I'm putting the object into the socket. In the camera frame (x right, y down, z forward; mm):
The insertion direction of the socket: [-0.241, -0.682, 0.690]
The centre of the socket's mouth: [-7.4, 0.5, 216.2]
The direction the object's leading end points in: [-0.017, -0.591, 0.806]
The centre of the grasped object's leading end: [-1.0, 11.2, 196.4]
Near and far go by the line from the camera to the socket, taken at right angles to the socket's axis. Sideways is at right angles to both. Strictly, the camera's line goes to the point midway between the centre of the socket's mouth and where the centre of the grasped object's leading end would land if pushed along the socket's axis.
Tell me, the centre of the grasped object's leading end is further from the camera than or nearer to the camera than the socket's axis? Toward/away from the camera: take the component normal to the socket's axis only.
nearer
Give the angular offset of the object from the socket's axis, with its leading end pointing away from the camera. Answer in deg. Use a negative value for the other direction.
11
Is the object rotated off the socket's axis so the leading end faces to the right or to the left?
right
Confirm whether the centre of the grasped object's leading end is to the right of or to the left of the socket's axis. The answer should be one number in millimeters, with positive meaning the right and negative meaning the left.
2.2
